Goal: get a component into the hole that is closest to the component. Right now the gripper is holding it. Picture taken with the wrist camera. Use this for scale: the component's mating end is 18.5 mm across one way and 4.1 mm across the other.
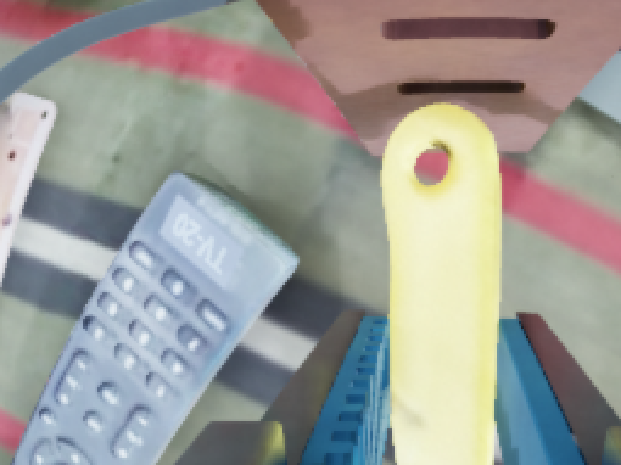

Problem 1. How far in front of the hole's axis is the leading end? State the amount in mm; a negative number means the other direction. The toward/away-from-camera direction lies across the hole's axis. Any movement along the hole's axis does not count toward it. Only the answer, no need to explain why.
8.1

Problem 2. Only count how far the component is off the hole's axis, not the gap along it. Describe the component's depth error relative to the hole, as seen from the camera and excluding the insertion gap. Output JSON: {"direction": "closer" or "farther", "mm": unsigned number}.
{"direction": "closer", "mm": 8.1}

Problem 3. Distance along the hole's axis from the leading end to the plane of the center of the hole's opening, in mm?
5.5 mm

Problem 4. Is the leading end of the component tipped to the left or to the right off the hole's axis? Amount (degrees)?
Right, 1°

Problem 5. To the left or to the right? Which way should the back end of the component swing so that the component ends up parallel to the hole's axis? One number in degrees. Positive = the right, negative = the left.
1

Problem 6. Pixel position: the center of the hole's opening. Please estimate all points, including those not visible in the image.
(461,86)

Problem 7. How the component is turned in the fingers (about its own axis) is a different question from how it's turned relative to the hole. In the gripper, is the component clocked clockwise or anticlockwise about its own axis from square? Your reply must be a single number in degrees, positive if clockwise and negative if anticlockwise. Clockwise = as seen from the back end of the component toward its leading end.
-22

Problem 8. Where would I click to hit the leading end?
(438,105)

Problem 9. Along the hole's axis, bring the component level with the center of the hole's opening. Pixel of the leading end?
(437,73)

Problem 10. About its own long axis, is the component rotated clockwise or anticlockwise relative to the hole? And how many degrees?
Anticlockwise, 22°

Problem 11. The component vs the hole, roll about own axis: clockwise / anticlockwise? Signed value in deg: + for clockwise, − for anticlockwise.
-22

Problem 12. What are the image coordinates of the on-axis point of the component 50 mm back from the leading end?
(444,416)
